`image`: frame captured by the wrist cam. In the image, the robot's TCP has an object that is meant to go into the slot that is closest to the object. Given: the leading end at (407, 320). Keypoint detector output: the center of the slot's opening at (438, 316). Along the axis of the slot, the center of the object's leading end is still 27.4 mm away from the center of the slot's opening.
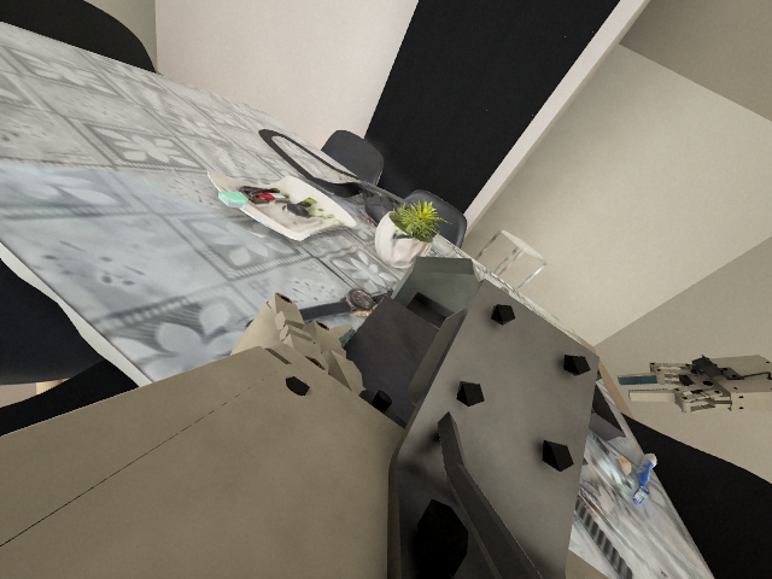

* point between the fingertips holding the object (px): (388, 369)
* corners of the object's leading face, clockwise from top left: (386, 294), (441, 331), (428, 347), (375, 310)
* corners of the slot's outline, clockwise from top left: (417, 291), (473, 324), (458, 339), (405, 308)
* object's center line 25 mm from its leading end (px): (403, 332)
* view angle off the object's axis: 26°
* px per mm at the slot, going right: 0.9
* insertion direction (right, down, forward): [0.22, -0.48, 0.85]
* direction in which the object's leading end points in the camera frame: [0.26, -0.28, 0.92]
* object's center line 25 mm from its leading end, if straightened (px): (403, 337)
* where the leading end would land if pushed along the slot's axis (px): (411, 306)
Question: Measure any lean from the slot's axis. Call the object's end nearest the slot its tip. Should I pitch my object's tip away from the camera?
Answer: No.
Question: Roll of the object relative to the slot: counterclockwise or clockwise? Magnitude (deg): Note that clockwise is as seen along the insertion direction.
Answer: 0°
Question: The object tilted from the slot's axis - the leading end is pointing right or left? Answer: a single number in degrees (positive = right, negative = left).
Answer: +3
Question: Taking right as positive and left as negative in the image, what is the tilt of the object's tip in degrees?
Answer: 3°
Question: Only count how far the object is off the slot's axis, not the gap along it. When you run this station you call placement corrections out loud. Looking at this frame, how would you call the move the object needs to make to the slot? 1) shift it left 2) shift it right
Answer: 2
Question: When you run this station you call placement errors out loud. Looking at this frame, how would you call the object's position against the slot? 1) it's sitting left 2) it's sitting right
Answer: 1
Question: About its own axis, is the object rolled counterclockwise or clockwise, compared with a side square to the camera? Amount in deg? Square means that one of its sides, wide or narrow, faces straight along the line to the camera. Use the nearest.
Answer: 12° clockwise
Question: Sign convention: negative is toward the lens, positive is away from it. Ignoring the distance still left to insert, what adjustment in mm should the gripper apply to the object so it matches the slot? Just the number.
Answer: 8.3
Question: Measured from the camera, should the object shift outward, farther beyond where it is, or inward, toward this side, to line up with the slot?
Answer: Outward
